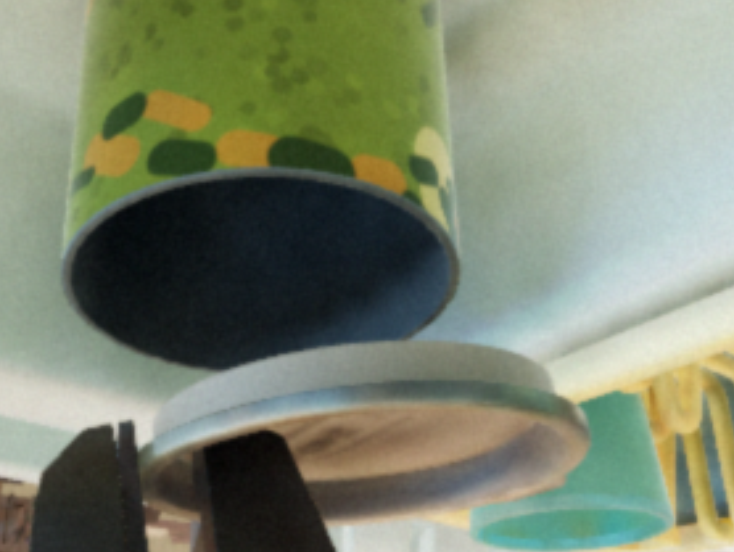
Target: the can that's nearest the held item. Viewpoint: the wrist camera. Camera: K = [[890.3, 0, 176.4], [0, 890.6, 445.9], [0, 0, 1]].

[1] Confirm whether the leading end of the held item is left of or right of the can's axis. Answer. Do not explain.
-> right
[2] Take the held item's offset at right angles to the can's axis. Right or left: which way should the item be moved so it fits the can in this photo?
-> left
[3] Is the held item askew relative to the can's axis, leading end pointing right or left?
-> left
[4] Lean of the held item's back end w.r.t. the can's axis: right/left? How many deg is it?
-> right, 5°
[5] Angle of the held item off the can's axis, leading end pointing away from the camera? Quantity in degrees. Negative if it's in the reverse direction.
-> -3
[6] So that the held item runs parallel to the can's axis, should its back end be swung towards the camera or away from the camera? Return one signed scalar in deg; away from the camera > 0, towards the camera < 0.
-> -3
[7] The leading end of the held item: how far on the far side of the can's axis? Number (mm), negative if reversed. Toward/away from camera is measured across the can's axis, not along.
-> -1
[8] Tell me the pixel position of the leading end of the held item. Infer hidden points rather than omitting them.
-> x=348, y=420
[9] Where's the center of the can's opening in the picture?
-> x=256, y=293
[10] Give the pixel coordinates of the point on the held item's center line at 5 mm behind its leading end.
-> x=352, y=452
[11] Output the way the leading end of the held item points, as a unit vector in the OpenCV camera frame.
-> [-0.05, -0.95, 0.30]
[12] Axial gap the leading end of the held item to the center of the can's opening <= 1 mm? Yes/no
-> no
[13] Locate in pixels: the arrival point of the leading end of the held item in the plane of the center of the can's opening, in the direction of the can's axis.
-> x=344, y=287
